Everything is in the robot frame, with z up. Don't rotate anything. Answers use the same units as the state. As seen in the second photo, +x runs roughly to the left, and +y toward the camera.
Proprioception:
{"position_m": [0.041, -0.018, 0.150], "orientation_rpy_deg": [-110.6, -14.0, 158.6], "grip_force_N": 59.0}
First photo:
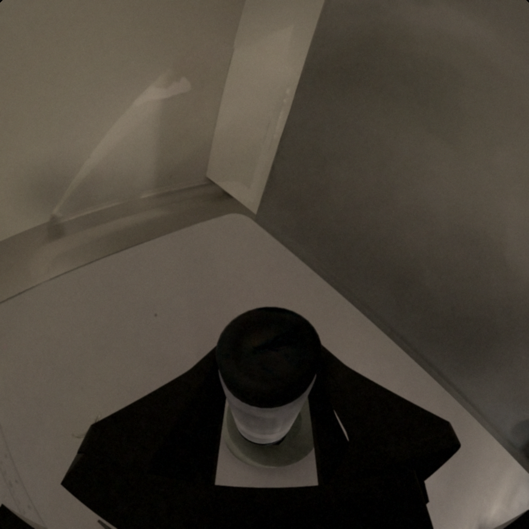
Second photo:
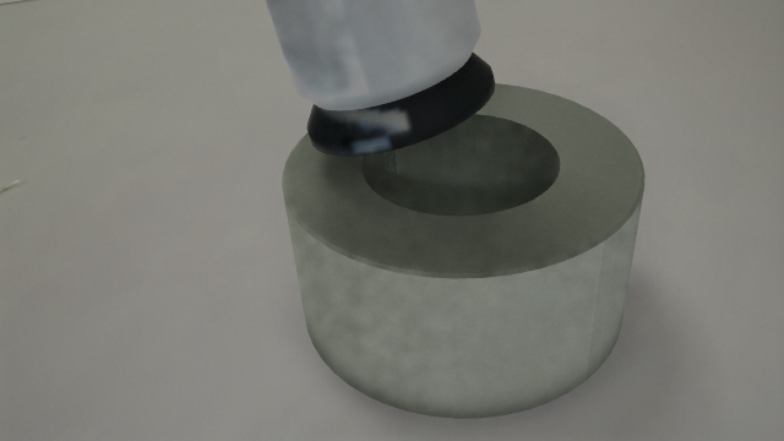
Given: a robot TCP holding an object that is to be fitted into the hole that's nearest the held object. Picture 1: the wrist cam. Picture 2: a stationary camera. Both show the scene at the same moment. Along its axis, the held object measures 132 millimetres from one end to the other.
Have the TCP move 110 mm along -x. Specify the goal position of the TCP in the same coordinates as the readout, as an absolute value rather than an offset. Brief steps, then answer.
Now at [0.041, -0.018, 0.150]
Move by [-0.110, 0.000, 0.000]
x: 0.041 - 0.110 = -0.069
y: -0.018 + 0.000 = -0.018
z: 0.150 + 0.000 = 0.150
Final answer: [-0.069, -0.018, 0.150]
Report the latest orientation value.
[-110.6, -14.0, 158.6]
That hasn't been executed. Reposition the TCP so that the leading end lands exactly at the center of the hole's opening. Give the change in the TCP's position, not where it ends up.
[-0.013, 0.002, -0.012]
